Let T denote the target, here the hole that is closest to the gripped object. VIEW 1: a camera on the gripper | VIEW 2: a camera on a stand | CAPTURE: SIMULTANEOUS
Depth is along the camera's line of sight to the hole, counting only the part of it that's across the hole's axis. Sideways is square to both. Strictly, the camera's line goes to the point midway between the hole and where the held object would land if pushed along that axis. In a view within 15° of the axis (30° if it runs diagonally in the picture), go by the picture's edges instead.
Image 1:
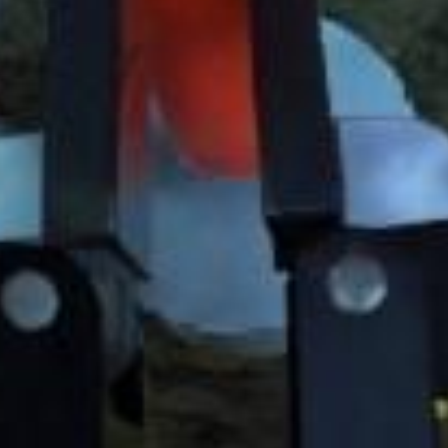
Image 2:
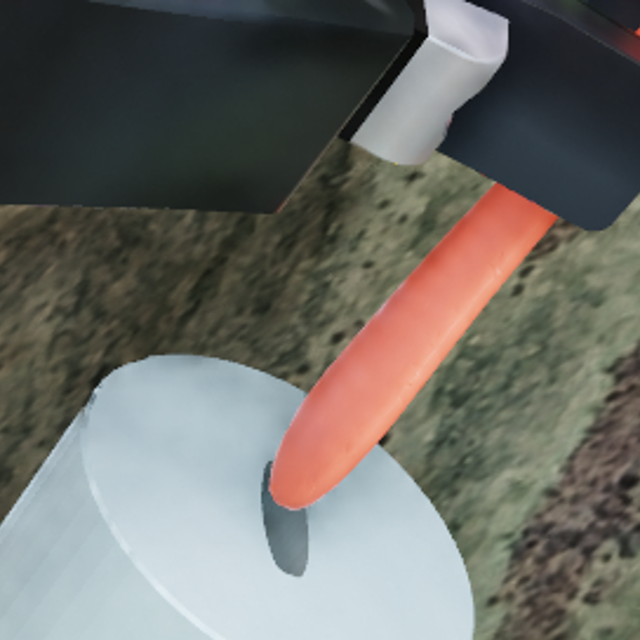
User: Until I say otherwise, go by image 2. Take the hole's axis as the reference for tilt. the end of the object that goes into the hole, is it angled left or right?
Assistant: left
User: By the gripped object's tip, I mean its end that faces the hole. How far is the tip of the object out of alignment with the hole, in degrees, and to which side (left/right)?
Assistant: 3 degrees, left
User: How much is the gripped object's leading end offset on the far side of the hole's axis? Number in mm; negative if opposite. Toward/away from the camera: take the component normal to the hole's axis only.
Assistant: -3
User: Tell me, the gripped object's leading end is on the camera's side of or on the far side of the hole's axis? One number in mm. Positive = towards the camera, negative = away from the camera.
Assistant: +3
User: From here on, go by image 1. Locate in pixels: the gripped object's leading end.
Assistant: (247, 174)
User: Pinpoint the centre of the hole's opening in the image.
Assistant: (240, 159)
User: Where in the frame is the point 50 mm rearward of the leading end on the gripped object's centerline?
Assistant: (208, 53)
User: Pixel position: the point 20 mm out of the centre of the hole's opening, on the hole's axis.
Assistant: (225, 123)
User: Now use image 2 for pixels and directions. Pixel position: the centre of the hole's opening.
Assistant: (285, 517)
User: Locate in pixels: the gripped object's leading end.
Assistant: (273, 492)
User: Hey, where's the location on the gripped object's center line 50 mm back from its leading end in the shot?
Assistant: (495, 238)
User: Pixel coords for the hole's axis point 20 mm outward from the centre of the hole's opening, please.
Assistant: (362, 419)
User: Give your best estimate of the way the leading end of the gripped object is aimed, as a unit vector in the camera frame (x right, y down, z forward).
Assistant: [-0.52, 0.62, 0.59]
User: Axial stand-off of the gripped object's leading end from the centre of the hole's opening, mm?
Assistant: 4 mm
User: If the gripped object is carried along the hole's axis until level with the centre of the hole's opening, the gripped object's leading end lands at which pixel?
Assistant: (258, 513)
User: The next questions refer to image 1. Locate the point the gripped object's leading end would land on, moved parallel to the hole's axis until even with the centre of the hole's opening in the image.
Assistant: (250, 181)
